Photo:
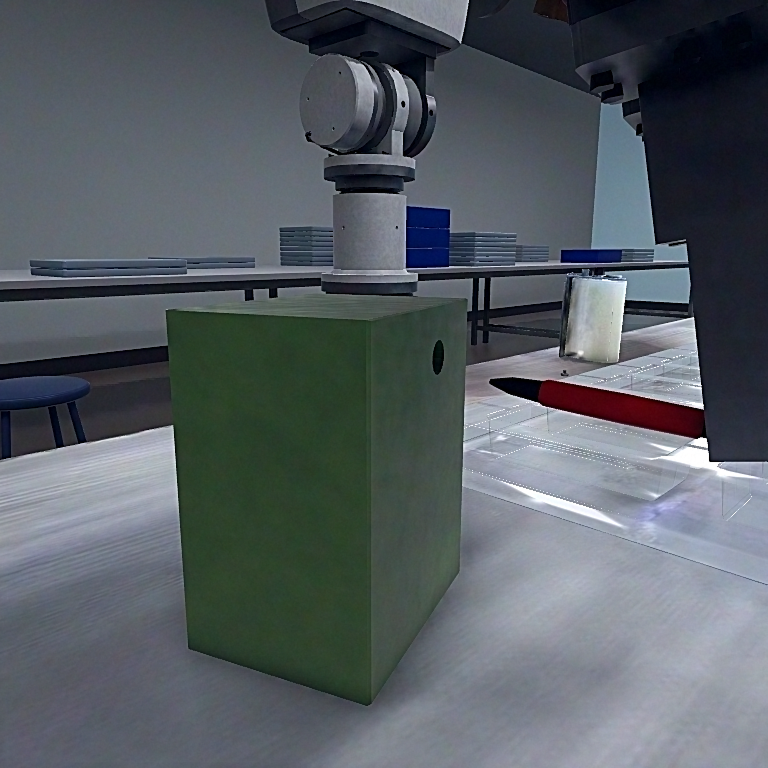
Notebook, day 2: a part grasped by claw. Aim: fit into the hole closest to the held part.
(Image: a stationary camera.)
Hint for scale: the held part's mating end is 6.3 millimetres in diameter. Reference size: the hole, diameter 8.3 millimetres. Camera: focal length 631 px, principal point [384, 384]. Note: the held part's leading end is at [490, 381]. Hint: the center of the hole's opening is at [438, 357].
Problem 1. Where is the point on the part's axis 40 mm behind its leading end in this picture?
[681, 420]
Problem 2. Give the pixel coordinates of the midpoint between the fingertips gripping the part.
[760, 442]
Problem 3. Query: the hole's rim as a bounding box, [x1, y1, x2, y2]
[432, 339, 443, 374]
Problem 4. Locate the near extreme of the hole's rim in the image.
[432, 356]
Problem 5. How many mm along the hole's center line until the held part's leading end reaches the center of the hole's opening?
13 mm
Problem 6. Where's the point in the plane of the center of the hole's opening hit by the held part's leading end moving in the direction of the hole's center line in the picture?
[435, 376]
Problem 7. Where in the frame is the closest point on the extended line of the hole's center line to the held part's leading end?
[493, 361]
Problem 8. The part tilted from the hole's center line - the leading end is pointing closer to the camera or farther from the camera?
farther
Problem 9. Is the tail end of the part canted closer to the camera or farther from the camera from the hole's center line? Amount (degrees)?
closer, 6 deg
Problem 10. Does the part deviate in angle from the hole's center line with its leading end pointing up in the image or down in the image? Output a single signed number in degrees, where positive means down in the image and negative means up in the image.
-6
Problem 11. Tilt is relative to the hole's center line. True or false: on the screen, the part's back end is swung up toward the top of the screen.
False
